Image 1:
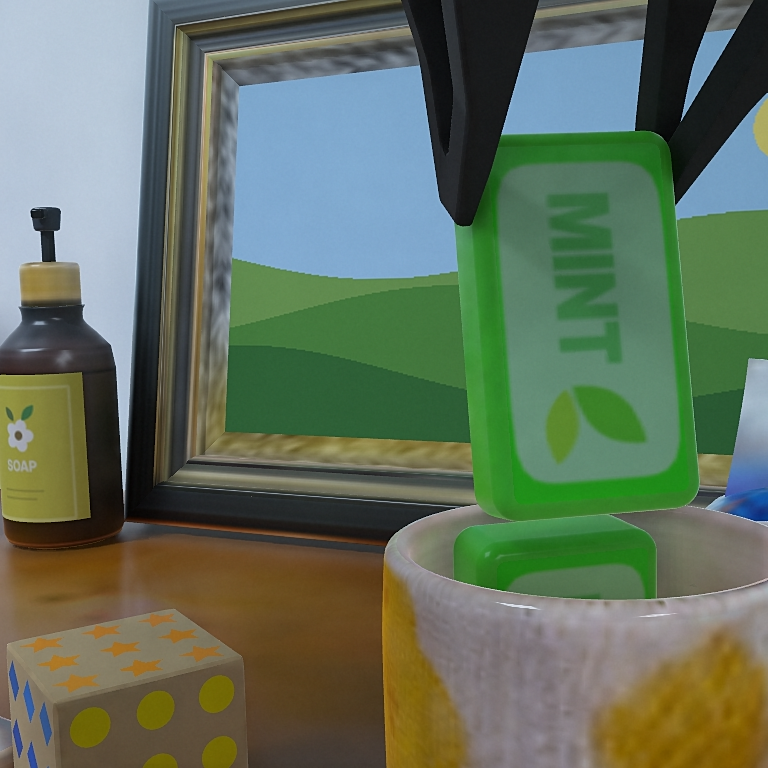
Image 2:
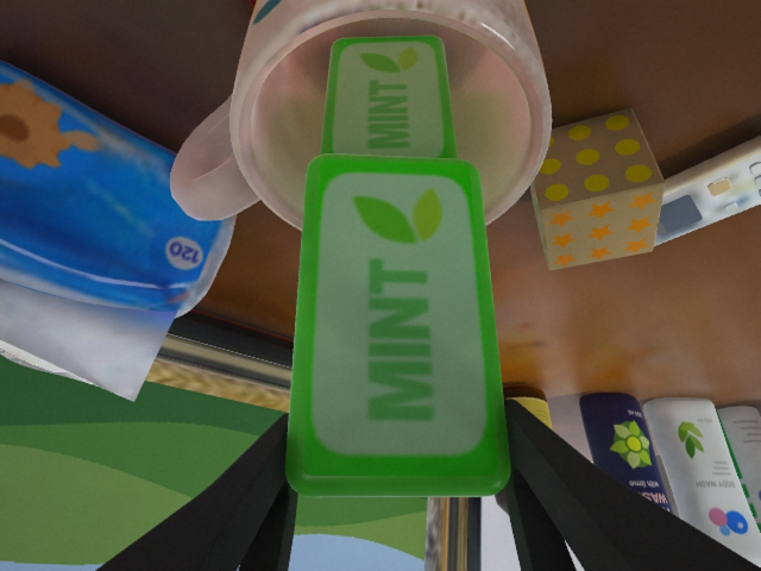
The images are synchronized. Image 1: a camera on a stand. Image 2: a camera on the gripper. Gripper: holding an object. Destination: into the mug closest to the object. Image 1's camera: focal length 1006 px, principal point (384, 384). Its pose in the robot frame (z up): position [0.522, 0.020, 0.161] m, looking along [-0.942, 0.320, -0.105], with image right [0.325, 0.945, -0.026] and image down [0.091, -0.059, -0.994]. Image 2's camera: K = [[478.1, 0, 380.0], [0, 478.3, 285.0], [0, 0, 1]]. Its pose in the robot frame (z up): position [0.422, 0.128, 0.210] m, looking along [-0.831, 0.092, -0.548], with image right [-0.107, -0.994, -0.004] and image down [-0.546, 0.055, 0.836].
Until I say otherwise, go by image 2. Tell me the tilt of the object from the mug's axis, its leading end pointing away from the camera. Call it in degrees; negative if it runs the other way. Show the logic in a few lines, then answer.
If it were straight, the object would be seen about 44° from end-on
It's seen about 54° from end-on
Its back end leans 54 - 44 = 10° away from the camera, so its leading end points towards the camera
Answer: -10
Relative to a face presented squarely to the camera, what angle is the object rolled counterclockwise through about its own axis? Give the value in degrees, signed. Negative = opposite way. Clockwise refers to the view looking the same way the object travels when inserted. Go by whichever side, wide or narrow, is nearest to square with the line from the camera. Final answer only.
-6
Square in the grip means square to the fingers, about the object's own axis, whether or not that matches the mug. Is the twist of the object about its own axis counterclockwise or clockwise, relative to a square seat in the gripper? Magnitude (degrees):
6° clockwise
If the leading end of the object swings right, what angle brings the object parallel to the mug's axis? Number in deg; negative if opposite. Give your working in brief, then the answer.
Leading end at (391, 176)
50 mm back along its center line: (393, 340)
If it were straight, that would be at (393, 327)
The difference has a component of 0.6 px right
At about 4.11 px/mm, that's 0.6 / 4.11 = 0.1 mm
Its back end leans asin(0.1 / 50) = 0° that way
Answer: 0
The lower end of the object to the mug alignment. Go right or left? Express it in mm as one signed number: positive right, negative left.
-0.4
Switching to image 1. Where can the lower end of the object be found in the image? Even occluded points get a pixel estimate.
(586, 513)
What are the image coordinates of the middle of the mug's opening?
(588, 539)
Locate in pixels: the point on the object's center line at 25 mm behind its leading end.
(577, 403)
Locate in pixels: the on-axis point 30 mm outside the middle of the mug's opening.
(587, 409)
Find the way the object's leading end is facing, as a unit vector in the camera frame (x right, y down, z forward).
[0.07, 1.00, -0.06]
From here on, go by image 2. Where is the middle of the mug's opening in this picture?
(389, 160)
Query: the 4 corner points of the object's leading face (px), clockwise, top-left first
(314, 148), (473, 155), (456, 199), (318, 194)
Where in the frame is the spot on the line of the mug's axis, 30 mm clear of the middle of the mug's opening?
(390, 239)
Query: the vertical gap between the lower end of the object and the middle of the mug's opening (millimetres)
6.3
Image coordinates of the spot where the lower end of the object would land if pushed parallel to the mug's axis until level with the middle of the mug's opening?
(391, 161)
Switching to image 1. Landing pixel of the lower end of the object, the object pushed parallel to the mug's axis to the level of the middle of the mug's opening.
(586, 539)
